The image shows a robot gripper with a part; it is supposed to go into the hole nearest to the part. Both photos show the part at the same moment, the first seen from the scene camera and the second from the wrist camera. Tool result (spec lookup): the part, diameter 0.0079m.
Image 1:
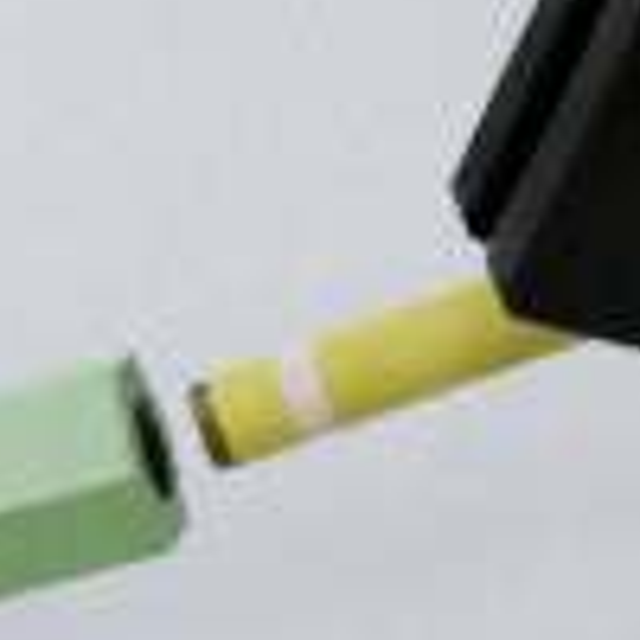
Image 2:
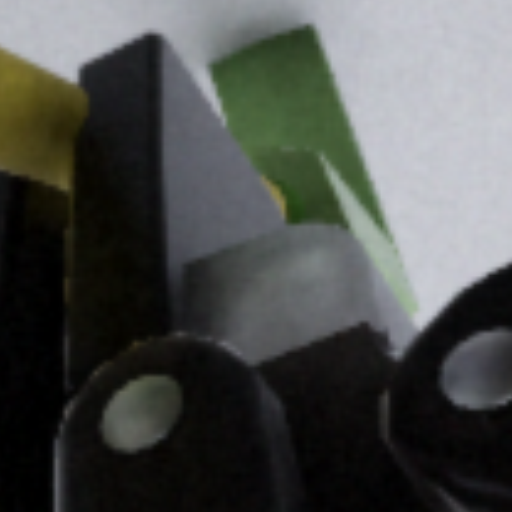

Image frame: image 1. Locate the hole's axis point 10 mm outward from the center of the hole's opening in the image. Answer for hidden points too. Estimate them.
x=271, y=416

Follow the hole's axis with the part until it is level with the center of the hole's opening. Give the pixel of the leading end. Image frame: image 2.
x=261, y=225

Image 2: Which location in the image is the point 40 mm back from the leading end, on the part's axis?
x=80, y=144

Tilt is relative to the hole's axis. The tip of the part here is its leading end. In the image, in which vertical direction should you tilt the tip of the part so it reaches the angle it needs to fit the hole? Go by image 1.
Up

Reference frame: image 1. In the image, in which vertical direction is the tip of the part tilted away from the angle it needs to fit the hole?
Down

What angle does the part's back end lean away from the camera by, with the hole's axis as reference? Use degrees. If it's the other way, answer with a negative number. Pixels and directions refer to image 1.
5.9

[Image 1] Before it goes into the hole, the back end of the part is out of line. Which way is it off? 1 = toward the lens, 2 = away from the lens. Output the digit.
2

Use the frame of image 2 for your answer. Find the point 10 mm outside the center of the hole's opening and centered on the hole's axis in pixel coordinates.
x=240, y=201

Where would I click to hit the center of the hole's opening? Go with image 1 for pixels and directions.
x=153, y=449

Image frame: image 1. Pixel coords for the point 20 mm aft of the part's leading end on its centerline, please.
x=433, y=346

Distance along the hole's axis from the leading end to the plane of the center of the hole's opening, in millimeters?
4 mm

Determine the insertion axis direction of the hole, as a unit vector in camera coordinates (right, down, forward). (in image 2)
[0.35, 0.20, 0.92]

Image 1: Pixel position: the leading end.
x=201, y=430

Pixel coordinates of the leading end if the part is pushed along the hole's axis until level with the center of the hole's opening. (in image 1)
x=151, y=444

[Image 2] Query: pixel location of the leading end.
x=252, y=217

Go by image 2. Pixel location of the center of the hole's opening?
x=262, y=221

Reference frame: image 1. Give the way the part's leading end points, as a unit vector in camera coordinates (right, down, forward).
[-0.94, 0.34, -0.04]
